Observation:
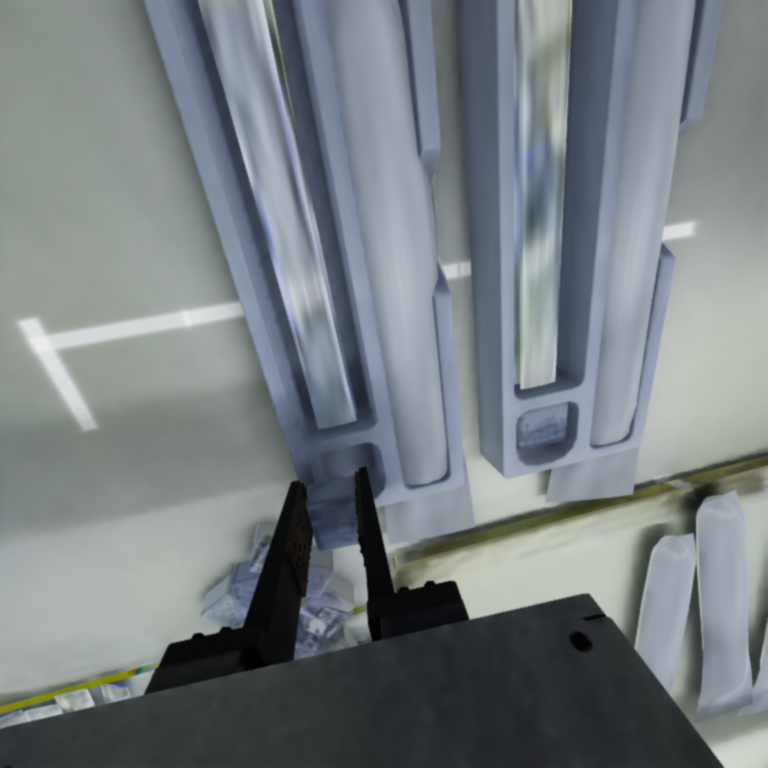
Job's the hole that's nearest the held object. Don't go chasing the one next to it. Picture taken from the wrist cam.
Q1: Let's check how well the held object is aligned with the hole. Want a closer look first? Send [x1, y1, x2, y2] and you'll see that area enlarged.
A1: [250, 400, 430, 580]
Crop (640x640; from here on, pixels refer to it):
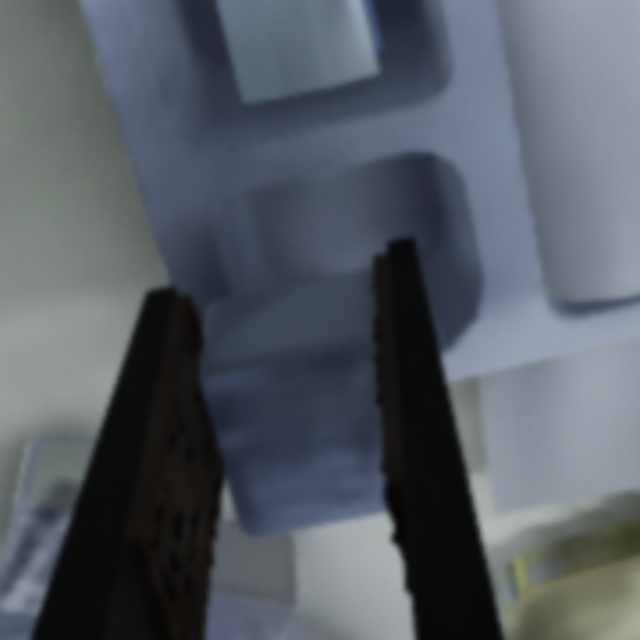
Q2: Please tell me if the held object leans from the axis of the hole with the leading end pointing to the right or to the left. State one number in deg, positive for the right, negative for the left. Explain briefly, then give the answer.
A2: Leading end at (315, 361)
10 mm back along its center line: (314, 408)
If it were straight, that would be at (318, 408)
The difference has a component of 3.6 px to the left
At about 6.92 px/mm, that's 3.6 / 6.92 = 0.5 mm
Its tail end leans asin(0.5 / 10) = 3° that way, so its leading end points to the right
=> 3
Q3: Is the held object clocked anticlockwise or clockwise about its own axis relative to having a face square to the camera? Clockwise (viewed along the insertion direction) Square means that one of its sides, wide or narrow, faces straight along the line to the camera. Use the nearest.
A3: anticlockwise
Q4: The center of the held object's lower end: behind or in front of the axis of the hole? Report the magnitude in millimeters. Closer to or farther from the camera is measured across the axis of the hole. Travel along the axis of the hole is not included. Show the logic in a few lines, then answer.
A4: Leading end at (315, 361), hole at (353, 269)
Gap along the axis ≈ 2.7 mm
Pushed straight in, it lands at (314, 349)
Its miss has a component of 74.2 px away from the viewer
Scale that way ≈ 5.22 px/mm
Offset = 74.2 / 5.22 = 14.2 mm
=> 14.2 mm behind
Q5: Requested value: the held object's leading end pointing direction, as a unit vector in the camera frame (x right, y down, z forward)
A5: [-0.11, -0.38, 0.92]
